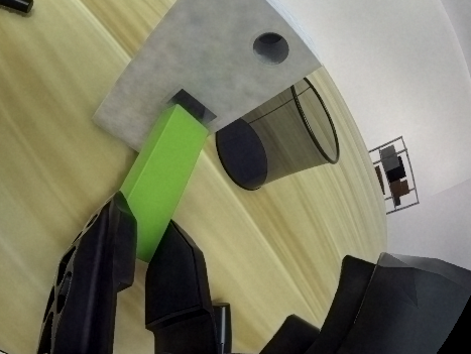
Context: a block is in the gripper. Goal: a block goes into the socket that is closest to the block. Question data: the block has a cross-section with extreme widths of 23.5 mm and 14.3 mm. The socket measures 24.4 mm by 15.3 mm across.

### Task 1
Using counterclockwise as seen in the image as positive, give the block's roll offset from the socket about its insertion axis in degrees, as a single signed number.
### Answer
-6
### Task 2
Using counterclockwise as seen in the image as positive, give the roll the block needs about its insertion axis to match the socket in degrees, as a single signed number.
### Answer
6
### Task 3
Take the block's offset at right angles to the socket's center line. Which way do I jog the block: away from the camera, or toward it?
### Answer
toward
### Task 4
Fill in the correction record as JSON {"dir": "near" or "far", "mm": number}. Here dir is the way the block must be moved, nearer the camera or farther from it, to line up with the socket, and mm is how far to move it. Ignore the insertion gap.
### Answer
{"dir": "near", "mm": 5}
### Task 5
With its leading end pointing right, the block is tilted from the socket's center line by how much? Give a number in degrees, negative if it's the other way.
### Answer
5
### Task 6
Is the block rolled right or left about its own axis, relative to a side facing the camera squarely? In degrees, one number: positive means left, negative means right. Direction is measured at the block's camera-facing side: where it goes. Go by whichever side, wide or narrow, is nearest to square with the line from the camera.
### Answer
-27
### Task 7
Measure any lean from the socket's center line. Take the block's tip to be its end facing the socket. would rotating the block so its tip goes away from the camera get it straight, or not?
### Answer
yes
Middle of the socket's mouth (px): [191, 109]
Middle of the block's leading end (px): [185, 120]
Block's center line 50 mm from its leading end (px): [144, 205]
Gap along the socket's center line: 4 mm
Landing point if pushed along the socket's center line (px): [187, 115]
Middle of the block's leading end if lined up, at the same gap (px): [189, 115]
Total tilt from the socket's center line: 11°
